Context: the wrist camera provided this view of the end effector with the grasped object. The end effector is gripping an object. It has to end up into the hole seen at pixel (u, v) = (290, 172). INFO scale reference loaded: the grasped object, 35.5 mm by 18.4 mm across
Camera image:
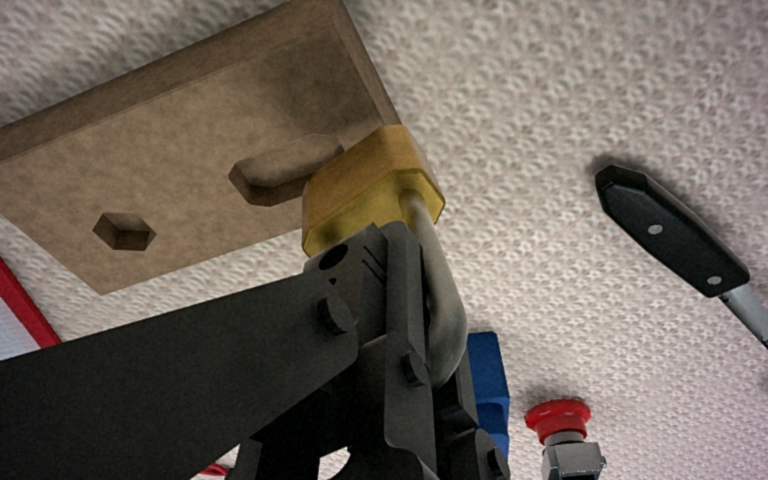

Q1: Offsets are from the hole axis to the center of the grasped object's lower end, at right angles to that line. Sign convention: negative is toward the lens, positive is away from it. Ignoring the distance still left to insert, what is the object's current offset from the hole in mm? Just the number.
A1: -17

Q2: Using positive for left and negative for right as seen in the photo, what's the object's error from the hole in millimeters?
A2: -22 mm

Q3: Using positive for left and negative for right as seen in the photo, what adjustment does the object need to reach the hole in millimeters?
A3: +22 mm

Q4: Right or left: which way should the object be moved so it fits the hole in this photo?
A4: left

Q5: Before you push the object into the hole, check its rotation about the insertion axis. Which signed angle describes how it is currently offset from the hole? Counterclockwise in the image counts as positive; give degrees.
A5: +11°

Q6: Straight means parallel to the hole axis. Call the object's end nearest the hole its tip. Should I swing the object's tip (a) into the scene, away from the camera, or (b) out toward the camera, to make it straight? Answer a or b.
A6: b

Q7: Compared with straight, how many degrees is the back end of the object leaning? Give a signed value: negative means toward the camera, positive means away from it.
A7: -18°

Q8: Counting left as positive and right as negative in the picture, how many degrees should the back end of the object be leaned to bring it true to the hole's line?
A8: 2°
